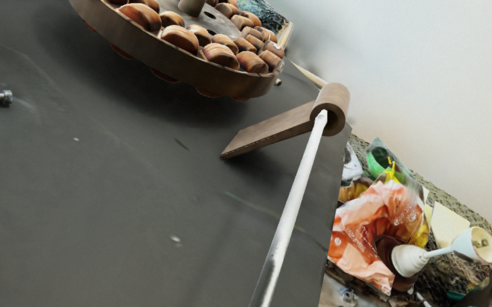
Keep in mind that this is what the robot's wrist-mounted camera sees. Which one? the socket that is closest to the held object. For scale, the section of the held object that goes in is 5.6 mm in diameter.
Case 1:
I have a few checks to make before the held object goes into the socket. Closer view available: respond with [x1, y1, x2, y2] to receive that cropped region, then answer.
[270, 70, 370, 170]
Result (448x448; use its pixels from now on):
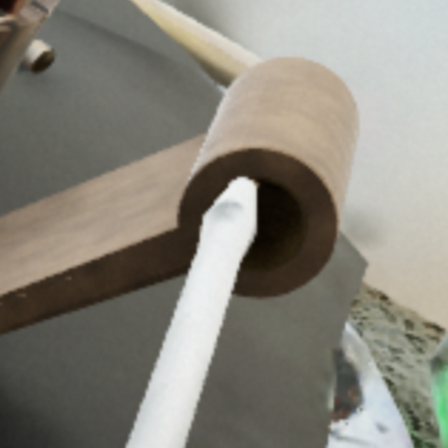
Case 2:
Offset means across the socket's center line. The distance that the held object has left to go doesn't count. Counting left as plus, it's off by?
2.7 mm
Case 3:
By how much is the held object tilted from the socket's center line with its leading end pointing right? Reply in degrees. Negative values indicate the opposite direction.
0
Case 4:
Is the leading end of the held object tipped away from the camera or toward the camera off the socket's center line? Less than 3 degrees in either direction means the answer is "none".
none
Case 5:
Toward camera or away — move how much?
6.2 mm away from the camera.
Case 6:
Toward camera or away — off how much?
6.2 mm toward the camera.
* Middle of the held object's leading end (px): (242, 190)
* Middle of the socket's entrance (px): (256, 224)
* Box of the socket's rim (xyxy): [209, 179, 304, 268]
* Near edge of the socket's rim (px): (270, 181)
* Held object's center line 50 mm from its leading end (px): (181, 377)
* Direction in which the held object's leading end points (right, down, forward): [0.26, -0.41, 0.88]
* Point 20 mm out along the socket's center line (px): (237, 285)
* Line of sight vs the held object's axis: 20 degrees
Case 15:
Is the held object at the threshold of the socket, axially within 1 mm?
No
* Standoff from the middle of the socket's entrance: 8.3 mm
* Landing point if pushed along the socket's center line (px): (250, 168)
